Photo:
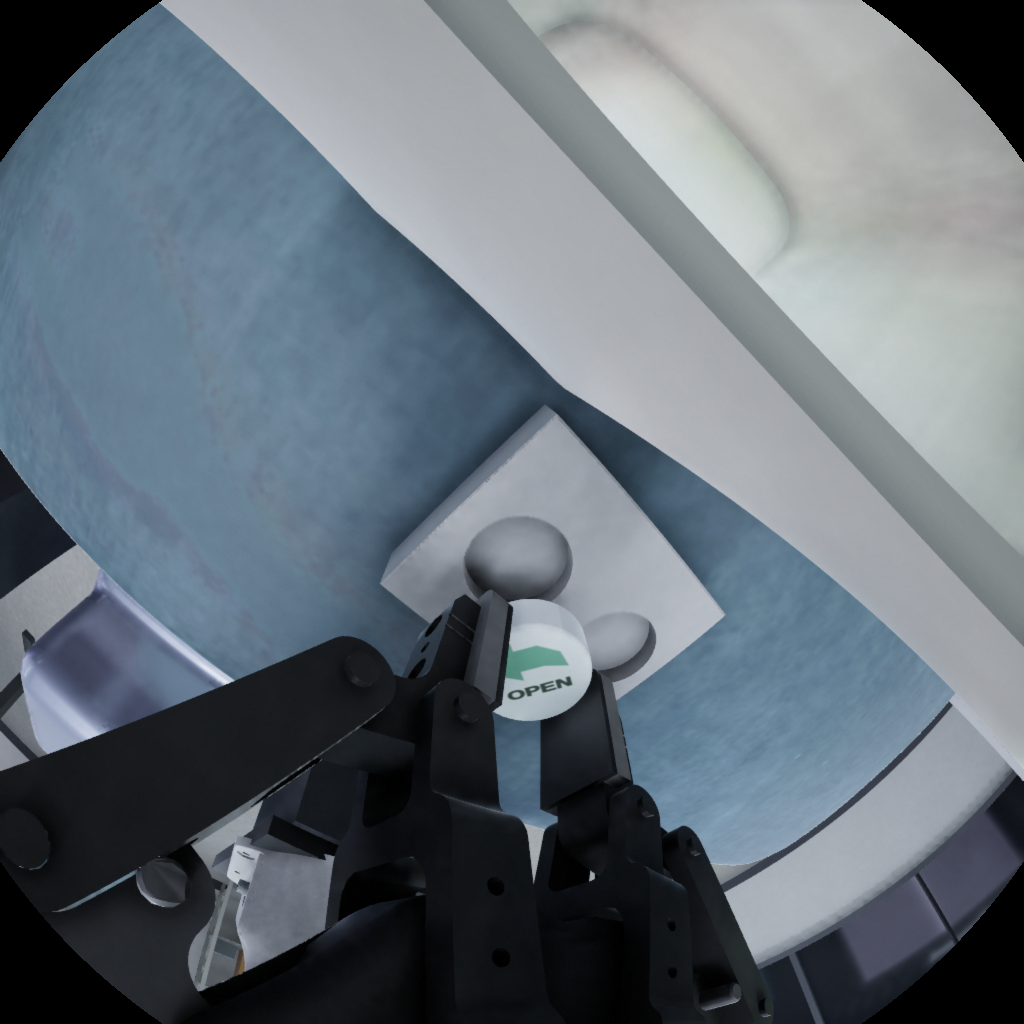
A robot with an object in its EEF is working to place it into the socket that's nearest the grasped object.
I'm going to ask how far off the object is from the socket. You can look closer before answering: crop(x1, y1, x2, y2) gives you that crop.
crop(410, 500, 710, 800)
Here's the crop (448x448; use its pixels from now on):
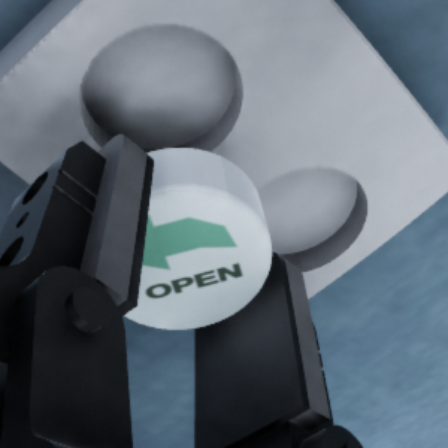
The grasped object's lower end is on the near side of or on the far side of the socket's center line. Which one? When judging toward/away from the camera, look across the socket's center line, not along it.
Far side
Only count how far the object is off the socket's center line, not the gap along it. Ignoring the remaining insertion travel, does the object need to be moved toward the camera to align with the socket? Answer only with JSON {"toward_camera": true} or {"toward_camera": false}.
{"toward_camera": true}
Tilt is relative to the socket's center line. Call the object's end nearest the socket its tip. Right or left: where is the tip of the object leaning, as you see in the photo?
right
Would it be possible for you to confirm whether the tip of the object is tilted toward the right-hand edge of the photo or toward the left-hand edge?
It is tilted toward the right-hand edge.
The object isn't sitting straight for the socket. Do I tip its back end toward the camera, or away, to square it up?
Away
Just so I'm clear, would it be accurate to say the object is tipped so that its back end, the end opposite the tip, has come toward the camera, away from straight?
Yes
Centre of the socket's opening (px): [162, 100]
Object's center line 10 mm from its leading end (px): [180, 253]
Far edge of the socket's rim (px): [173, 167]
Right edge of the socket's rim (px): [242, 86]
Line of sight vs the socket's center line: 28.7°
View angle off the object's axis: 33.8°
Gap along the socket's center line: 26 mm
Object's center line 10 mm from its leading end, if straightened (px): [183, 257]
